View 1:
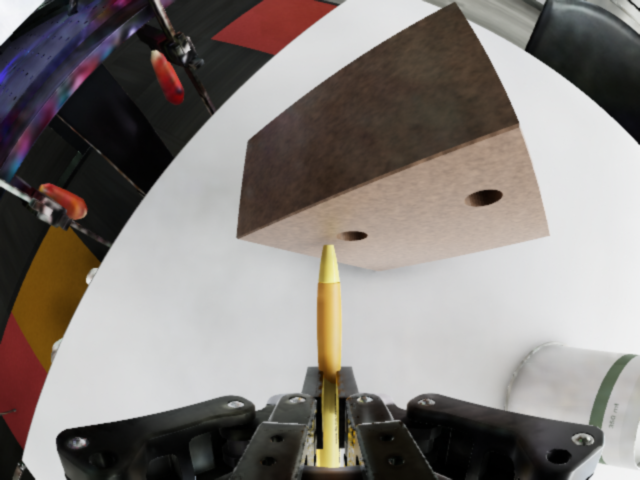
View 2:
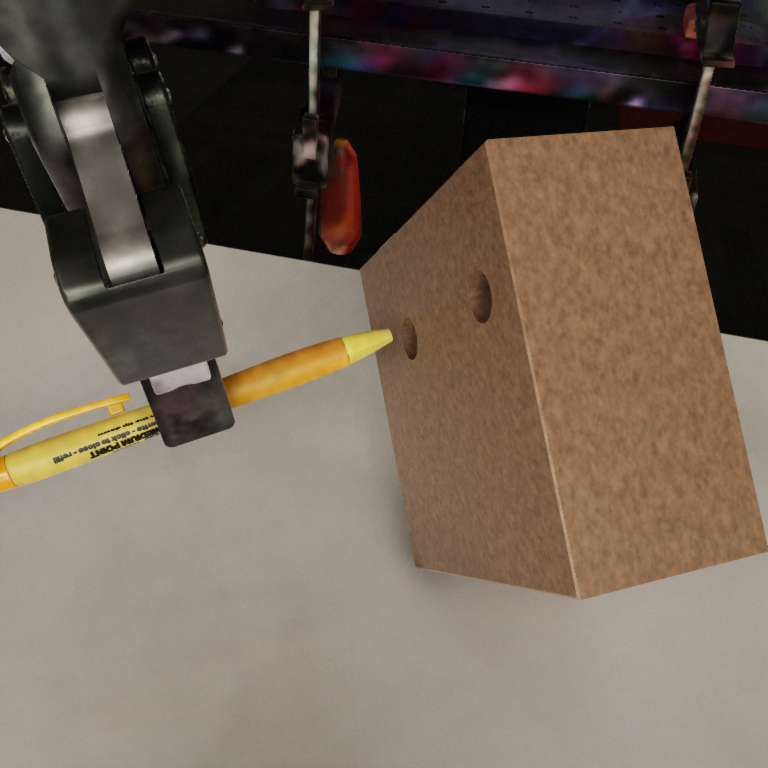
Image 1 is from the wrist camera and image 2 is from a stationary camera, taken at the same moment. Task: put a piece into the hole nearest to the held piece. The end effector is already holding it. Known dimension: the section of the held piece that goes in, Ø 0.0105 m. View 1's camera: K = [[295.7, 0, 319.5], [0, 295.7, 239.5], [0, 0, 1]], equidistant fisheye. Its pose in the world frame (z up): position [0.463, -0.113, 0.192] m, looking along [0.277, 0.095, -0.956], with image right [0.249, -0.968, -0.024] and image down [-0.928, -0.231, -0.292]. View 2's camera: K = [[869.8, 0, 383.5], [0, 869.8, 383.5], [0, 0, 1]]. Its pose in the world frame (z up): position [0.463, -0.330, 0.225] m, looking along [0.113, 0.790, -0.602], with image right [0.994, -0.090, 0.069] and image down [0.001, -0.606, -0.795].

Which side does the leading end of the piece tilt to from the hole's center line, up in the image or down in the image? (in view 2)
up

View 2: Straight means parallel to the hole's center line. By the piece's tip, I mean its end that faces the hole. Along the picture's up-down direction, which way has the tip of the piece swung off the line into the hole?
Upward

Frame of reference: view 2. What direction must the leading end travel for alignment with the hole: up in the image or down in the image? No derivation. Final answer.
down

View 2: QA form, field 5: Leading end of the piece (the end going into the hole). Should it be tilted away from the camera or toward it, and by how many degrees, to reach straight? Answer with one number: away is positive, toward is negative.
8°

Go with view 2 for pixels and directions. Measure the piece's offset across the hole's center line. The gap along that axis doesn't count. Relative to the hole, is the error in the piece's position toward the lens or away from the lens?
Away from the lens

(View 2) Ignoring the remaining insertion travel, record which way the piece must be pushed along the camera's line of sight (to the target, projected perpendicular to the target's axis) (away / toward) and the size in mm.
Toward, 10 mm

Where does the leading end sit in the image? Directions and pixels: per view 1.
(328, 244)

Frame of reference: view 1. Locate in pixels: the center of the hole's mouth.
(351, 236)

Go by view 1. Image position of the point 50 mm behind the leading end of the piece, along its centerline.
(329, 360)

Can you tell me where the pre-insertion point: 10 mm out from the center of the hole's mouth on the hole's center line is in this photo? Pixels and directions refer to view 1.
(352, 260)

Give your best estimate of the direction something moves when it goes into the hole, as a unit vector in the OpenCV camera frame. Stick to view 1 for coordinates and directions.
[0.00, -0.96, 0.29]

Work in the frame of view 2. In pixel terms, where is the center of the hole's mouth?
(409, 338)

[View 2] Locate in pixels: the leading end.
(390, 334)

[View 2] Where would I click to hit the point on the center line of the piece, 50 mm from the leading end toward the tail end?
(238, 389)

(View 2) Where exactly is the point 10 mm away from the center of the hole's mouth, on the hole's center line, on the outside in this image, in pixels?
(378, 343)

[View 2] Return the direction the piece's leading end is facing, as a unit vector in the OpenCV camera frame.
[0.93, -0.34, 0.16]

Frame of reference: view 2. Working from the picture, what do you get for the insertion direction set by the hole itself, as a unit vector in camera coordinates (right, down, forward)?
[0.94, -0.15, 0.31]

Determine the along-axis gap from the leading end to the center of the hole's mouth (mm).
2 mm

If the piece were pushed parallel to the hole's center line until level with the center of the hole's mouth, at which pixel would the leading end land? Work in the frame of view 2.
(397, 333)

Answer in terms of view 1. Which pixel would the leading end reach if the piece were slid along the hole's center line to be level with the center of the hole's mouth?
(328, 239)
